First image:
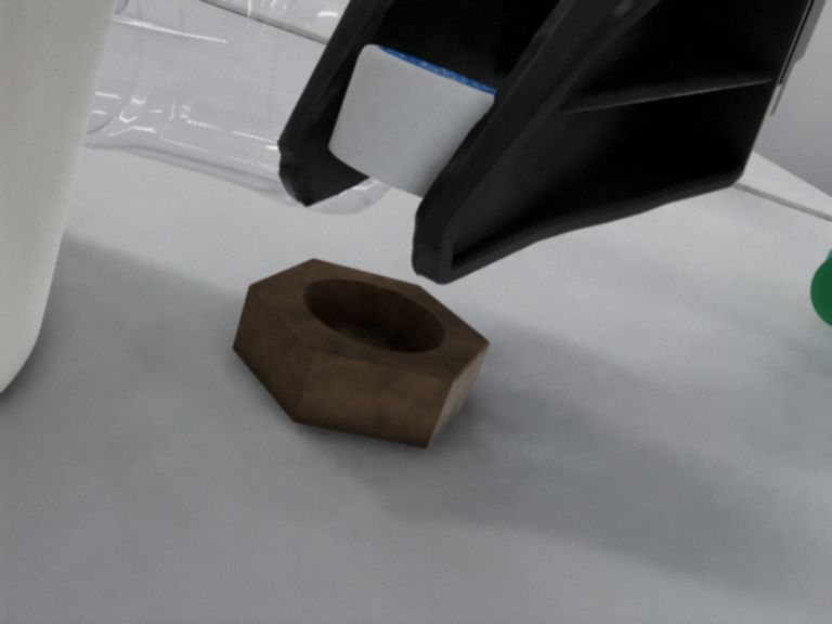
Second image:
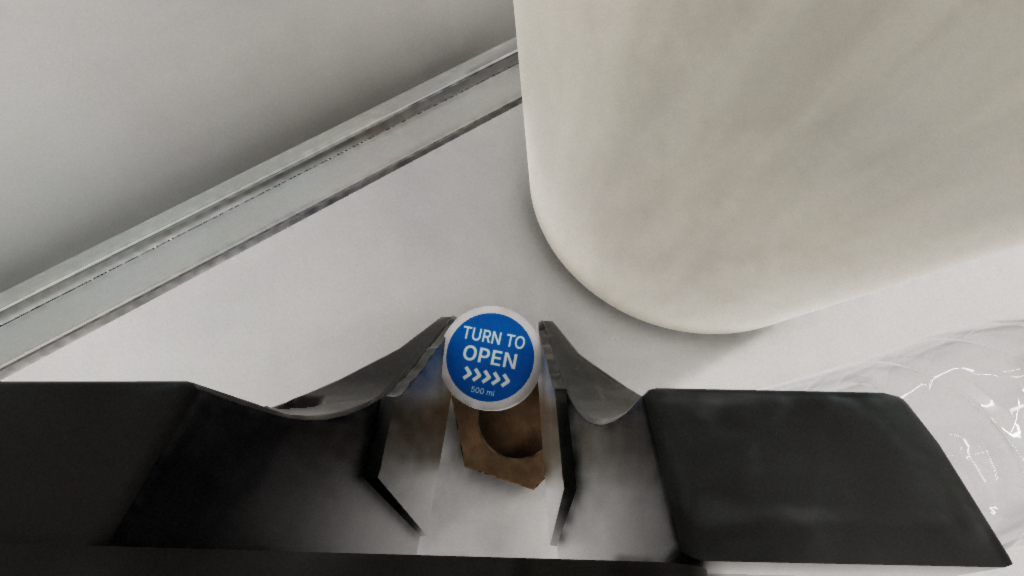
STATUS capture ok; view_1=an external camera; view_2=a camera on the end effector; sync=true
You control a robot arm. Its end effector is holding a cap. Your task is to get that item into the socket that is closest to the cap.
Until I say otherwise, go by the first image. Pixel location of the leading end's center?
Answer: (409, 175)
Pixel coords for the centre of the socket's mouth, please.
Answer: (375, 313)
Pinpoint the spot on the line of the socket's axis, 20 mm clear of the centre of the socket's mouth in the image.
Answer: (404, 227)
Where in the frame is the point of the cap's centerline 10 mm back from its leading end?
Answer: (429, 121)
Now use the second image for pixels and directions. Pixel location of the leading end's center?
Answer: (494, 362)
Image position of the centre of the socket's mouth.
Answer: (516, 415)
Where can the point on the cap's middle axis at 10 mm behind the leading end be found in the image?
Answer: (492, 359)
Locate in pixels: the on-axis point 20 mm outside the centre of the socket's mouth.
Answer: (515, 413)
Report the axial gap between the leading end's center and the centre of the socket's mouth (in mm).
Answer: 34.2
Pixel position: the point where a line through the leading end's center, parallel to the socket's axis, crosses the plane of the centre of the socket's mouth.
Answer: (499, 375)
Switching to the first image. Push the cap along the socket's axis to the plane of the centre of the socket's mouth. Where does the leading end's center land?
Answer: (354, 341)
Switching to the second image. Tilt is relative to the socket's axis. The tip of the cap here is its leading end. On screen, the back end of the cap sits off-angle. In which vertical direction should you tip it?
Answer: Up
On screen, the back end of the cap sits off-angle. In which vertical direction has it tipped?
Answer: Down
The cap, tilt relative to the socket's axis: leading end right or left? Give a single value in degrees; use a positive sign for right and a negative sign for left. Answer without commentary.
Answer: 0
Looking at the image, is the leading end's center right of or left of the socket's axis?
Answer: Left
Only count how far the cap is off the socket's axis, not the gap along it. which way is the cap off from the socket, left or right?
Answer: left
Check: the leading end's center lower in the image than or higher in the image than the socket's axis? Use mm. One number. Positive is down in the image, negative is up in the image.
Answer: -15.2
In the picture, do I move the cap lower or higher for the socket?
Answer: Move it lower in the picture.
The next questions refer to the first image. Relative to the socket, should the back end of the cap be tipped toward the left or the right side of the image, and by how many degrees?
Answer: Toward the left side, 2 degrees
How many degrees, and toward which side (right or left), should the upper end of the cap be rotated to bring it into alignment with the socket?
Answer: 2° to the left
